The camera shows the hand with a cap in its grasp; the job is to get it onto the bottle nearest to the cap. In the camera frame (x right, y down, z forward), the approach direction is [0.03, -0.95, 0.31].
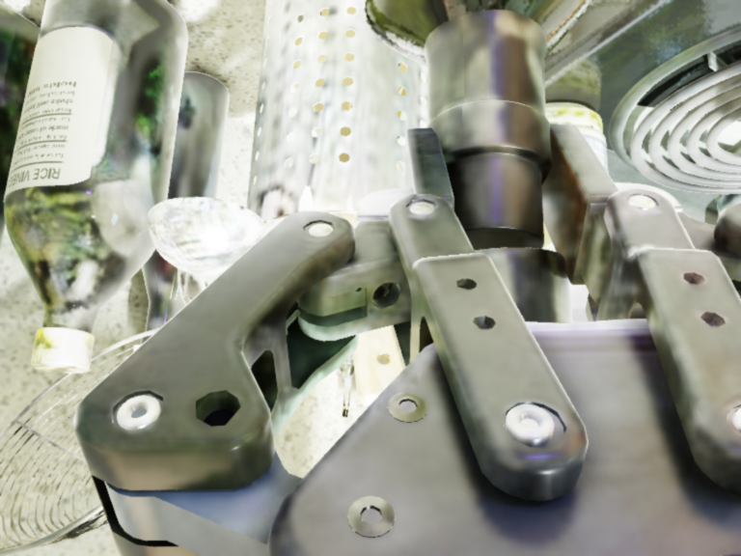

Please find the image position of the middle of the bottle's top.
(489, 248)
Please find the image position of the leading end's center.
(498, 262)
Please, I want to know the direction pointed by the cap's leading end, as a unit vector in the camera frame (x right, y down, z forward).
[-0.02, -0.98, 0.20]
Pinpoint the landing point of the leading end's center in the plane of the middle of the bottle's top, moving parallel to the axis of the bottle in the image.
(498, 247)
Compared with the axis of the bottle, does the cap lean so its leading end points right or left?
left
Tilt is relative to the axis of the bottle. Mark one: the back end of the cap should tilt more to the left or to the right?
left
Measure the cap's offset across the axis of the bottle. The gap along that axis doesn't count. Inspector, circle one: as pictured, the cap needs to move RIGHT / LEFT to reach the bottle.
Left
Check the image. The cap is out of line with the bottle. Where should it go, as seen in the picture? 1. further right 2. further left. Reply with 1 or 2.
2
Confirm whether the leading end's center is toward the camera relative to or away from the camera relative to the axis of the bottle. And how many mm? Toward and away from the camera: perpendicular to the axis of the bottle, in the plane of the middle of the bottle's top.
0.0 mm
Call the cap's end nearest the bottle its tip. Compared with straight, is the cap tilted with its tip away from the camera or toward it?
It's tilted with its tip toward the camera.
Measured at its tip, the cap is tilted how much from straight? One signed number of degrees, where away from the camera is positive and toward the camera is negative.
-7°
